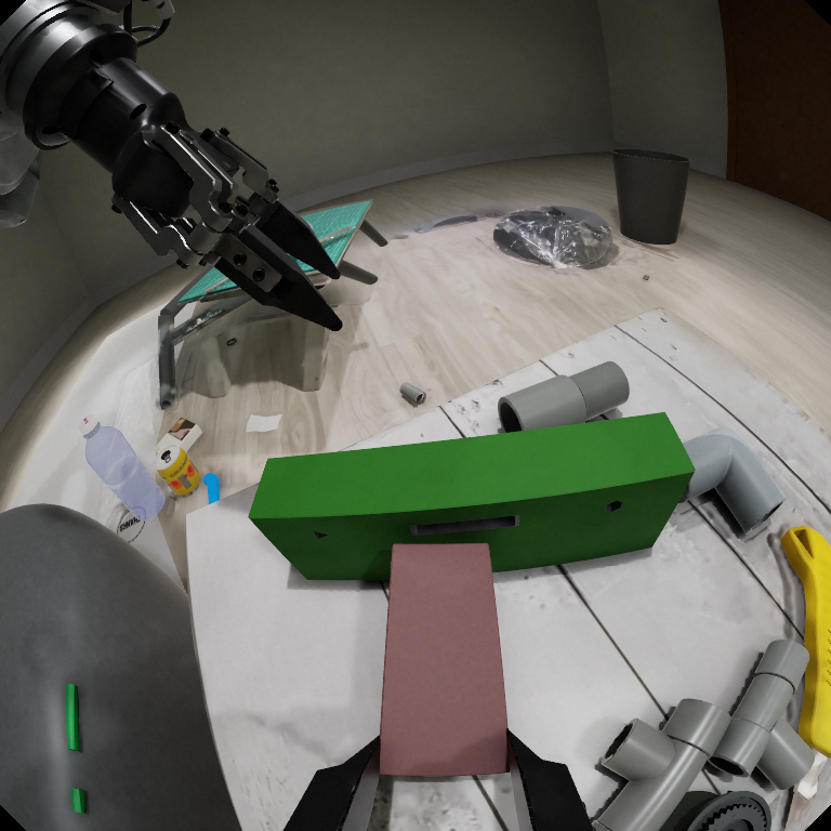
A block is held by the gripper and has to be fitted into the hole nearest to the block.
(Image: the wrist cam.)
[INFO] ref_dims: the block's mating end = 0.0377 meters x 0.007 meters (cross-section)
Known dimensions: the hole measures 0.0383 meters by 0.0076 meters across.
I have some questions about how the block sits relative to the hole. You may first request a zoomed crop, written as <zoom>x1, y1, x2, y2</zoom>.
<zoom>210, 380, 630, 800</zoom>
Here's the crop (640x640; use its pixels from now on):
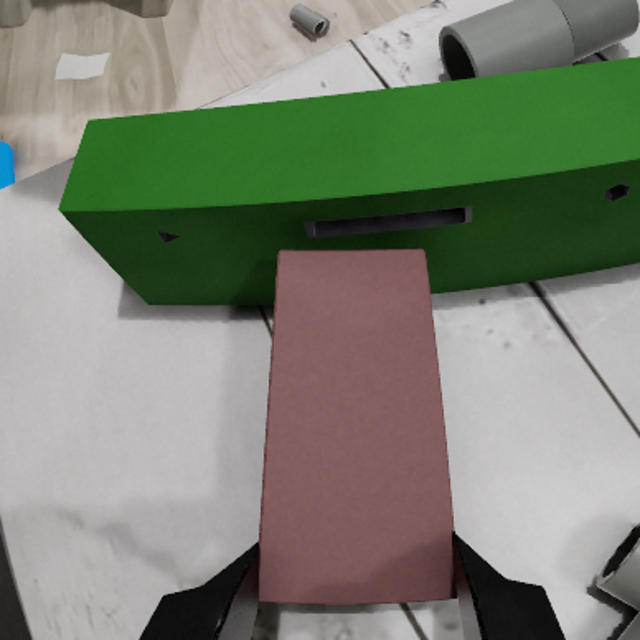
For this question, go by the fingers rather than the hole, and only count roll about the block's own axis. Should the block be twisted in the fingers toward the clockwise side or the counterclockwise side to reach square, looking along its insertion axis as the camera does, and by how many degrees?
the counterclockwise side, 7 degrees
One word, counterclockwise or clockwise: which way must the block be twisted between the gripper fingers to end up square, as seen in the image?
counterclockwise
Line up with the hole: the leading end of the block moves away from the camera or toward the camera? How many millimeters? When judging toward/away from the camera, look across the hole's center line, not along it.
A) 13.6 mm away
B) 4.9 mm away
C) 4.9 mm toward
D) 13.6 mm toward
C
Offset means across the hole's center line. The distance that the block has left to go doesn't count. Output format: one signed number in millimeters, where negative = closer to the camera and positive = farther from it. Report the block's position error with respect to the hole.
4.9
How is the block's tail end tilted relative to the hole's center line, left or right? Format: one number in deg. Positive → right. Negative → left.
1
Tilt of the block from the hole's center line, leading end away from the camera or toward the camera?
Toward
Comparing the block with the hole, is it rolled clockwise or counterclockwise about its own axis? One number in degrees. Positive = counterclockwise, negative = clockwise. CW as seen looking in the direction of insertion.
-12
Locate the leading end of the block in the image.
(351, 254)
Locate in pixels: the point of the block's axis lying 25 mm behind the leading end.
(353, 350)
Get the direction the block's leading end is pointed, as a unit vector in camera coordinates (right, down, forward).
[0.01, -0.74, 0.68]
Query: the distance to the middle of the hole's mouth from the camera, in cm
15.0 cm
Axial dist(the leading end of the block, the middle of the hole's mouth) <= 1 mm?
No
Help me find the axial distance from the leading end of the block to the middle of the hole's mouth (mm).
5.7
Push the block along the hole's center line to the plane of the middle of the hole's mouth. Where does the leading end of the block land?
(351, 234)
